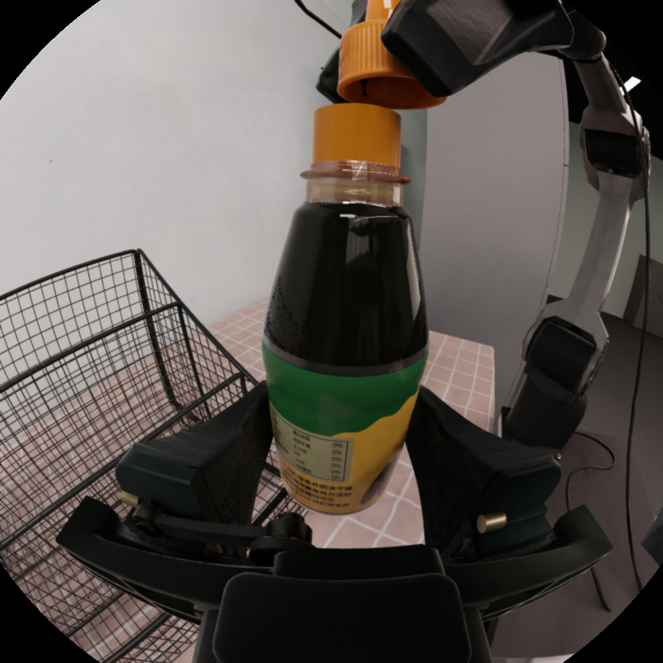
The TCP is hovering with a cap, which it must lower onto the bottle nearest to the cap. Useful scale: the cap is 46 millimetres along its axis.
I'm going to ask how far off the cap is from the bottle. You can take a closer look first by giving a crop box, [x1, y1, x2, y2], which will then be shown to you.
[230, 0, 520, 290]
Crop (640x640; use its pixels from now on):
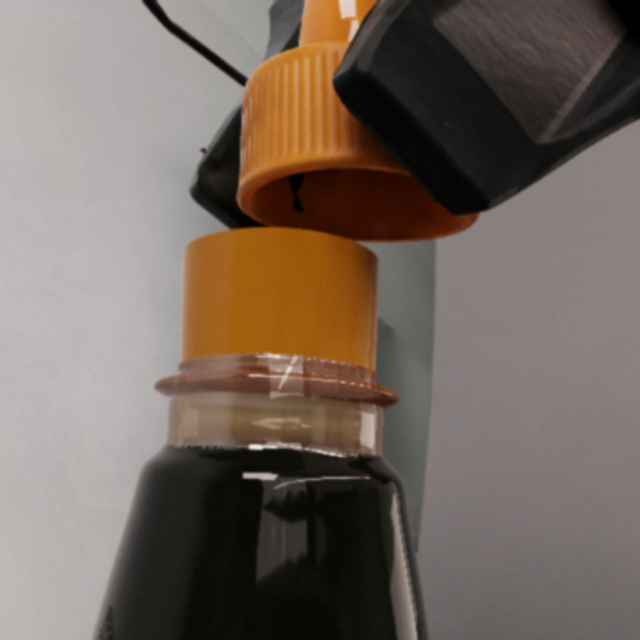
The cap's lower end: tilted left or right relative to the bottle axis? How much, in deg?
Right, 1 deg
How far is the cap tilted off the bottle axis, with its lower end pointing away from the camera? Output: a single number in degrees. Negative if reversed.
1
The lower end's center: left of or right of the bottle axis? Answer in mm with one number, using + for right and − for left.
10
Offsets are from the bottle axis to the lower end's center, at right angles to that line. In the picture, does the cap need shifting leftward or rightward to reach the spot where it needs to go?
It needs shifting leftward.
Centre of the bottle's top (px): [280, 257]
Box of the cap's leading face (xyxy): [236, 162, 481, 243]
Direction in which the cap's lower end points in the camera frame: [-0.01, 0.88, 0.47]
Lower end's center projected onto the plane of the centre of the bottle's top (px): [358, 262]
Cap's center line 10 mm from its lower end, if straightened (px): [359, 148]
